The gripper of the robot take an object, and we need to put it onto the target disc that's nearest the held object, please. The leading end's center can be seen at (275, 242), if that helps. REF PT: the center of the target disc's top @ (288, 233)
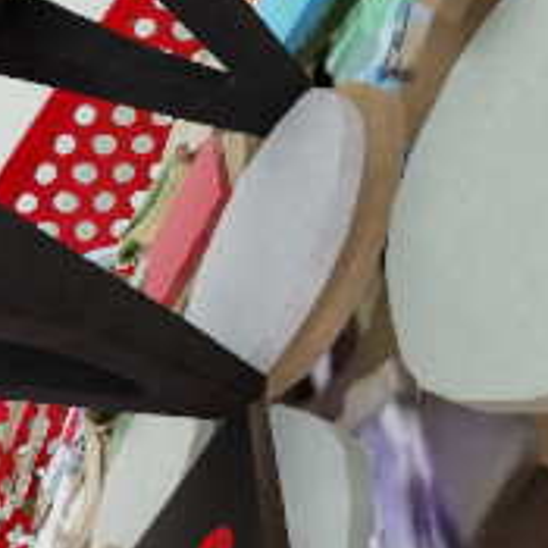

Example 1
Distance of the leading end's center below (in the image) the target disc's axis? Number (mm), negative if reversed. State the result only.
2.3
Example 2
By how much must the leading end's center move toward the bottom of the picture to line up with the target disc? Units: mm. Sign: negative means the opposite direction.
-2.3
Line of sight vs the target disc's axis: 71 deg
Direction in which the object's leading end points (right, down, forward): [0.90, 0.41, 0.15]
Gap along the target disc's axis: 2.2 mm
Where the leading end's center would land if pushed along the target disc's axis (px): (287, 247)
